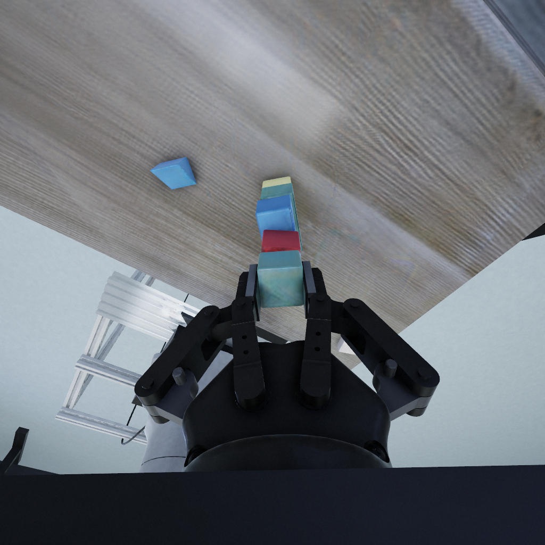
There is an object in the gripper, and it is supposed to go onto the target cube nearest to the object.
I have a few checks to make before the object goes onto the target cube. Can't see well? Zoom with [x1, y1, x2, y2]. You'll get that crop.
[240, 230, 340, 330]
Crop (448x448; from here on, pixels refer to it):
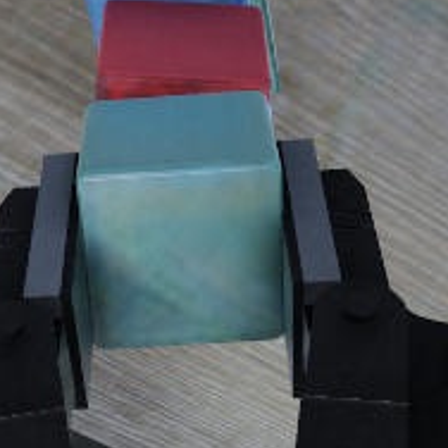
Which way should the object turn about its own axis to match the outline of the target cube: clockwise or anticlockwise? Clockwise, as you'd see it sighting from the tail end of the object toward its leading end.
clockwise
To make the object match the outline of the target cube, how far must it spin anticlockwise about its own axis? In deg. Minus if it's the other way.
-7
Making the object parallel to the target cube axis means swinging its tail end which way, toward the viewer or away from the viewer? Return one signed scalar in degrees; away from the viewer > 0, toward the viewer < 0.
8
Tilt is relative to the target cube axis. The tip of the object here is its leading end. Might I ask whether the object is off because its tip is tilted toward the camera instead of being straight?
No
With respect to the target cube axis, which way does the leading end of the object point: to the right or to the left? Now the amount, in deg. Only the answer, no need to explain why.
0 degrees
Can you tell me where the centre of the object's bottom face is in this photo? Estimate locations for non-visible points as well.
(180, 177)
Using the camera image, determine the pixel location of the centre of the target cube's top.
(178, 151)
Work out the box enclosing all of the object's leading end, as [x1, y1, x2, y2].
[84, 87, 270, 262]
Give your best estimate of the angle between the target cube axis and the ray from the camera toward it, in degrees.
32
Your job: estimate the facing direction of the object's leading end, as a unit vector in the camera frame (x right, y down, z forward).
[0.02, -0.44, 0.90]
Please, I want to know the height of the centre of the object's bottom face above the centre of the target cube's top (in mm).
8
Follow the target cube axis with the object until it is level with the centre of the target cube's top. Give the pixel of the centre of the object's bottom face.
(180, 153)
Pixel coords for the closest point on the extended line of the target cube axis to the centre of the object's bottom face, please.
(178, 176)
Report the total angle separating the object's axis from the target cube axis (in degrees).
8
